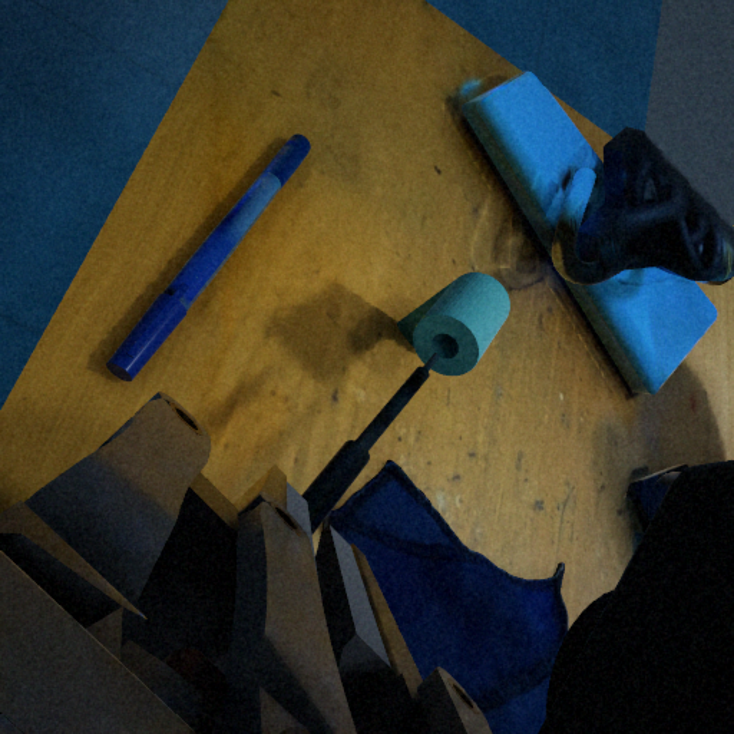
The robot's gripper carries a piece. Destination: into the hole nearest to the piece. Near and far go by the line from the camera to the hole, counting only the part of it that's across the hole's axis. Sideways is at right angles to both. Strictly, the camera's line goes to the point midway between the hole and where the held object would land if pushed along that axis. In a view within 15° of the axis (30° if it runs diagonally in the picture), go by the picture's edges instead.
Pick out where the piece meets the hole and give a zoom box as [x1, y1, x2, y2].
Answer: [380, 270, 530, 420]
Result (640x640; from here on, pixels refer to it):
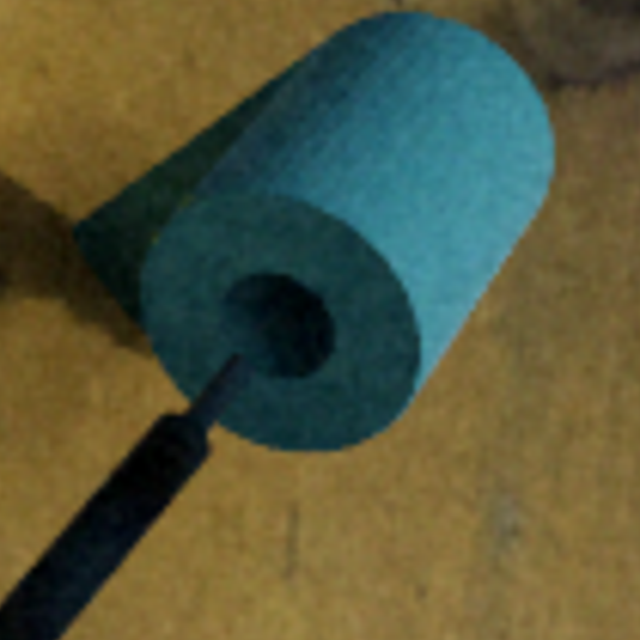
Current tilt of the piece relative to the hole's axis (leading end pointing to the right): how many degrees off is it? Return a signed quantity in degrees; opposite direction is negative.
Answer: +1.0
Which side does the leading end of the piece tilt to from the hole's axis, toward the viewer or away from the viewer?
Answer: Toward
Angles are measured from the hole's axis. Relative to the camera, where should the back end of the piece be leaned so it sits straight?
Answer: Toward the camera
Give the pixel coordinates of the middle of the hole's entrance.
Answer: (277, 325)
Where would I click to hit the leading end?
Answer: (241, 366)
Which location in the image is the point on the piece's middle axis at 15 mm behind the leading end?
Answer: (145, 486)
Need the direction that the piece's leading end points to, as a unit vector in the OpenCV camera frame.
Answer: [0.53, -0.58, 0.62]
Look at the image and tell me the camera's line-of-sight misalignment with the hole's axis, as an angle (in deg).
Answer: 37.2 deg
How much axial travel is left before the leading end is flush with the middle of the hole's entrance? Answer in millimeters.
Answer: 6.5 mm
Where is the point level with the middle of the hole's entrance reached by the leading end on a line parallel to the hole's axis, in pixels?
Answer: (273, 324)
